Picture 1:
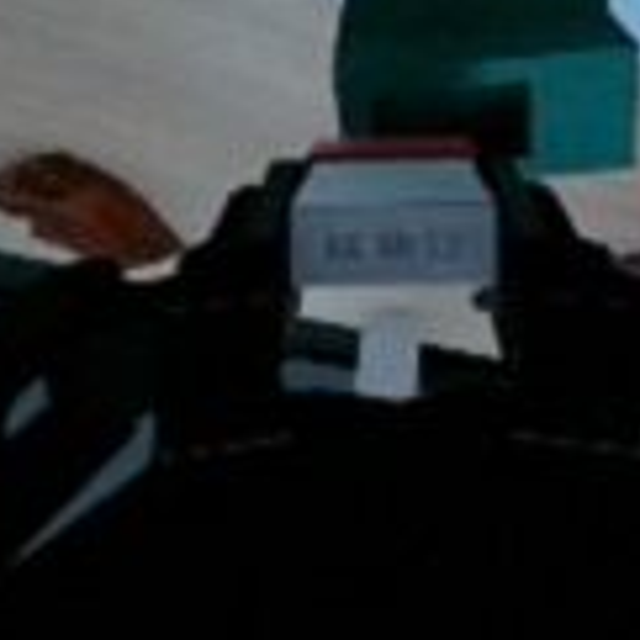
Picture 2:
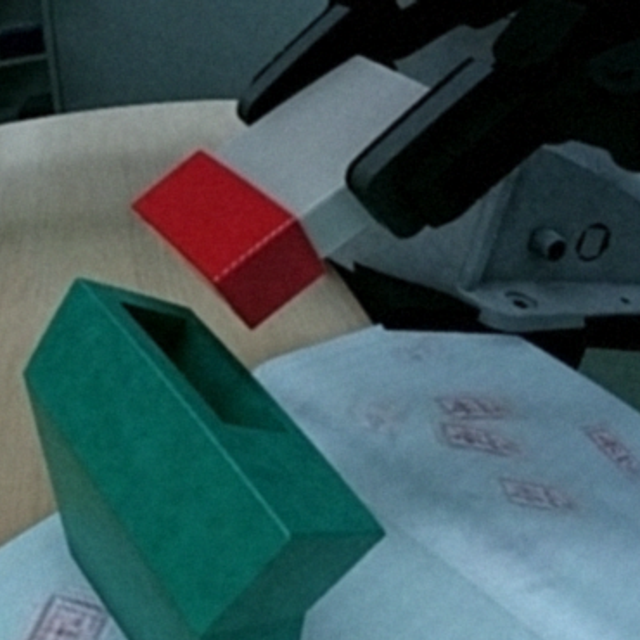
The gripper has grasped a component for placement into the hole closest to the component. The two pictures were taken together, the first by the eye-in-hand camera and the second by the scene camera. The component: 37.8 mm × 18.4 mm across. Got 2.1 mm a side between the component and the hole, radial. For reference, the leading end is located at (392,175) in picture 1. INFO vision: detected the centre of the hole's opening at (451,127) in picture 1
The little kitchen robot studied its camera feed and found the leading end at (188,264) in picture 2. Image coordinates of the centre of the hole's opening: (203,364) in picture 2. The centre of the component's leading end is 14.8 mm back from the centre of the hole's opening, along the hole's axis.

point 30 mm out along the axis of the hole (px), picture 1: (464,188)
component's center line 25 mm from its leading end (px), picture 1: (392,196)
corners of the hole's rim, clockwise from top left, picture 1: (367,96), (530,80), (532,157), (376,171)
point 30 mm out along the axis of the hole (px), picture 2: (288,253)
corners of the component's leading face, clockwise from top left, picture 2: (128,204), (213,284), (252,333), (169,249)
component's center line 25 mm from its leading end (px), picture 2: (278,193)
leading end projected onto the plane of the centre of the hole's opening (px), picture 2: (151,318)
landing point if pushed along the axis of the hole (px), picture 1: (390,146)
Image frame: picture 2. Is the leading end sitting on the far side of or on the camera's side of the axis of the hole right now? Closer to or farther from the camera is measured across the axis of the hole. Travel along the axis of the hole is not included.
far side
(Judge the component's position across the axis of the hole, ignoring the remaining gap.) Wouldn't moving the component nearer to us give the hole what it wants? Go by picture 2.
Yes
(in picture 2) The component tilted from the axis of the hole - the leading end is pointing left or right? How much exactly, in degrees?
14° left
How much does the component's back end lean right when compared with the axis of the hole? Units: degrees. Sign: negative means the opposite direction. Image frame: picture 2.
14
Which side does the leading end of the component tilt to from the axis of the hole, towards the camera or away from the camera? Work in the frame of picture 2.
towards
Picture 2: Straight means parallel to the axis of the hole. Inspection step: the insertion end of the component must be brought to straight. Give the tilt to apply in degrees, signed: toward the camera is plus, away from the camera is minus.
-15°
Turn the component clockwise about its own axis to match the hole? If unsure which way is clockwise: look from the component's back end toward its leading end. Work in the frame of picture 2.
no
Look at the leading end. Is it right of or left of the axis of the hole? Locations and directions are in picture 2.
left
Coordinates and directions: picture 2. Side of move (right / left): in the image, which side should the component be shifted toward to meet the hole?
Right
